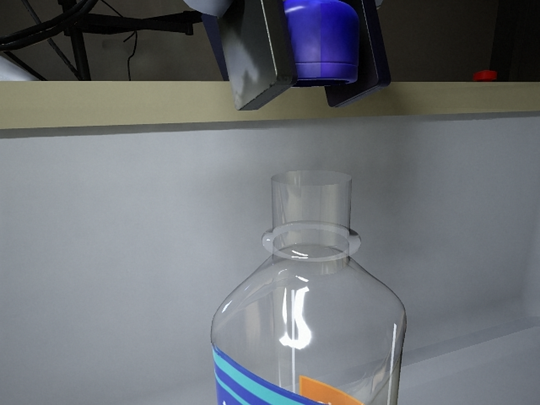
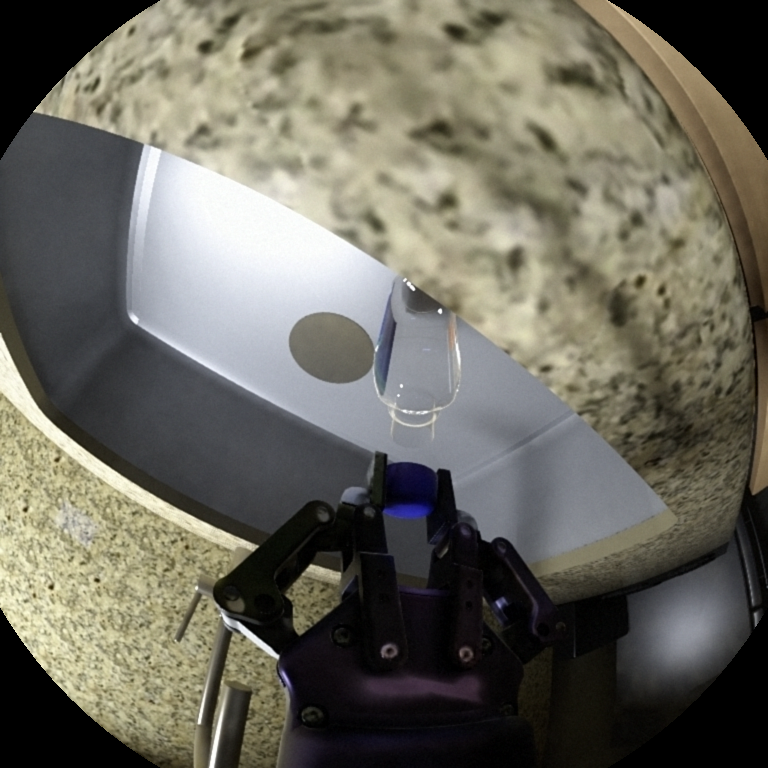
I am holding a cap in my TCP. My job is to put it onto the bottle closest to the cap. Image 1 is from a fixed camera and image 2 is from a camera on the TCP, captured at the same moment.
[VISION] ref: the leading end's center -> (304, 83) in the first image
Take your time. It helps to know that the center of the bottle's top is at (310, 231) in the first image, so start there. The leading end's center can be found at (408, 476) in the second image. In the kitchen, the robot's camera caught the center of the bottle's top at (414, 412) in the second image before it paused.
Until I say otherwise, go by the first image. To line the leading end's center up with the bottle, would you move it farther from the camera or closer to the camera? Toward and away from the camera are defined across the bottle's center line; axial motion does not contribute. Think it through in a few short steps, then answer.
The first image: leading end at (304, 83), bottle at (310, 231)
The second image: leading end at (408, 476), bottle at (414, 412)
Let g be the gap along the axis, d the offset away from the first image's camera, and s the offset to the right in the first image
s ≈ -2.1 mm
In the first image it looks 44.3 mm out along the axis: 0.94 g + 0.35 d = 44.3
In the second image it looks 0.0 mm across the axis (right is positive): 0.86 d + 0.52 s = 0.0
Solving: g = 46.7 mm, d = 1.3 mm
=> closer
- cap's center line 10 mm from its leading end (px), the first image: (304, 47)
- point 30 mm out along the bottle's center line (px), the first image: (311, 140)
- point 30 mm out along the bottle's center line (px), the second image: (410, 452)
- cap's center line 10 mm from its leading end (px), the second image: (406, 493)
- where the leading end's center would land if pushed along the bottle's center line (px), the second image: (414, 409)
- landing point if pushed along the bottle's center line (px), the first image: (304, 230)
